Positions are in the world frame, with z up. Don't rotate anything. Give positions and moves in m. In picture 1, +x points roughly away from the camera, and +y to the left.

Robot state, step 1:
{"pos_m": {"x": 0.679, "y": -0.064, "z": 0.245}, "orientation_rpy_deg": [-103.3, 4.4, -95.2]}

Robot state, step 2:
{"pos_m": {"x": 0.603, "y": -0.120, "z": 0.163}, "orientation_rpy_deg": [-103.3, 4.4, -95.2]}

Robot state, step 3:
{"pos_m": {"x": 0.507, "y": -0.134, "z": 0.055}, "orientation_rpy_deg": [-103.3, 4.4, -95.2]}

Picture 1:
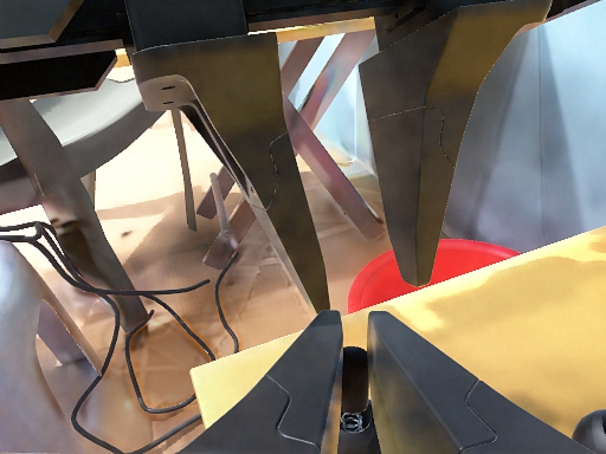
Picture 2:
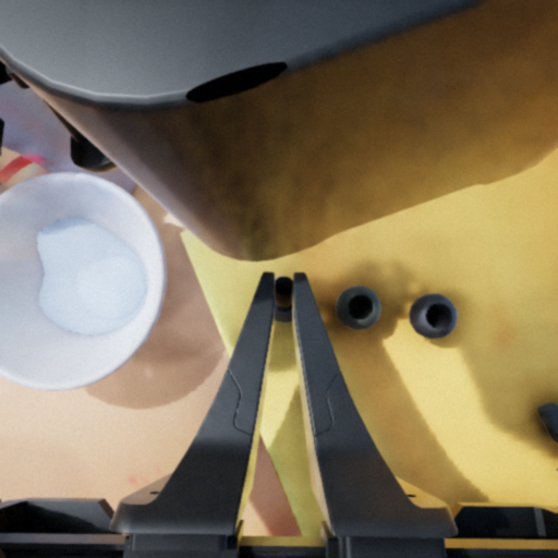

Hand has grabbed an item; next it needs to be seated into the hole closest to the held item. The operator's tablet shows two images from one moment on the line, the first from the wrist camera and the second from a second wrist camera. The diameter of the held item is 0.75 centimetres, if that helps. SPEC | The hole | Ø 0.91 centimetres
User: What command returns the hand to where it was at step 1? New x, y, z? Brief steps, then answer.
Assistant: Now at {"x": 0.507, "y": -0.134, "z": 0.055}
Move by {"x": 0.172, "y": 0.070, "z": 0.190}
x: 0.507 + 0.172 = 0.679
y: -0.134 + 0.070 = -0.064
z: 0.055 + 0.190 = 0.245
Answer: {"x": 0.679, "y": -0.064, "z": 0.245}
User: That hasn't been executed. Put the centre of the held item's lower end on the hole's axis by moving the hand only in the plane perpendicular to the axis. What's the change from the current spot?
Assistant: {"x": 0.000, "y": 0.000, "z": 0.000}
